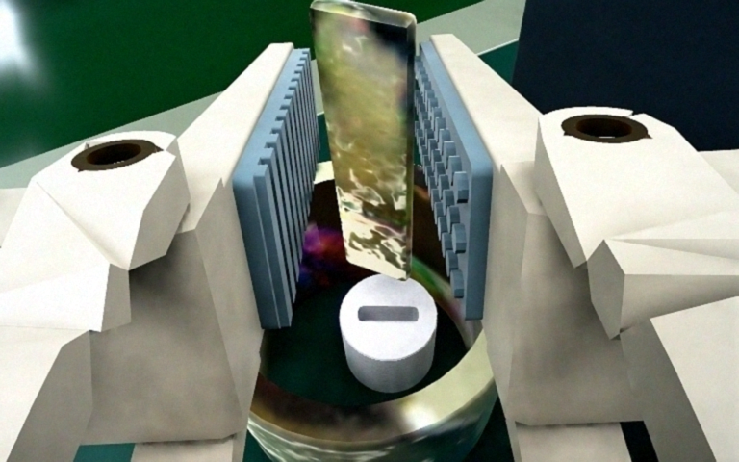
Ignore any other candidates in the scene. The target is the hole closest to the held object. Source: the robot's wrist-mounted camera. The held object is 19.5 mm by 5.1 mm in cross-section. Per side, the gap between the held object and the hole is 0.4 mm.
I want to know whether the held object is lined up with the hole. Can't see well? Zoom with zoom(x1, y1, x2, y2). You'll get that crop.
zoom(190, 70, 560, 440)
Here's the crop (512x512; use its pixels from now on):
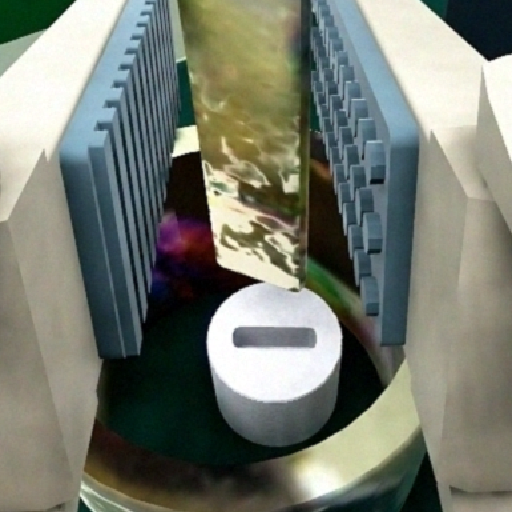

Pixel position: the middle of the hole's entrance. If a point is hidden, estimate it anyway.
[274, 337]

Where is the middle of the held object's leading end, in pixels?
[261, 272]

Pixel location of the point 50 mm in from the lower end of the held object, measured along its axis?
[249, 98]

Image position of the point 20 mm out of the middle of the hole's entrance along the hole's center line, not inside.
[272, 293]

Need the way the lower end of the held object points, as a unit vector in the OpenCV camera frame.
[0.05, 0.60, 0.80]

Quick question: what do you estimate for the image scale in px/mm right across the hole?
4.2

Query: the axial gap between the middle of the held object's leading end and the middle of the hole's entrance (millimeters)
29 mm

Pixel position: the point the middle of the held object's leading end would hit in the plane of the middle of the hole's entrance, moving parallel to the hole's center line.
[265, 340]

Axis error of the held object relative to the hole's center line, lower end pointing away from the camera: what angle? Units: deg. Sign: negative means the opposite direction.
0.6

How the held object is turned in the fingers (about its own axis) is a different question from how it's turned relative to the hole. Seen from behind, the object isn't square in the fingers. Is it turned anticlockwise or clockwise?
clockwise

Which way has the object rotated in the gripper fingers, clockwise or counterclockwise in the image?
Clockwise

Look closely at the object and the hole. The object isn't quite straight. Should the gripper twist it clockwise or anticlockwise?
anticlockwise

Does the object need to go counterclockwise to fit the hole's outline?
Yes

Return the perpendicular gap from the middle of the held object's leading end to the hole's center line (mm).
2 mm

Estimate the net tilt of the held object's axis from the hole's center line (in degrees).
0.6 deg
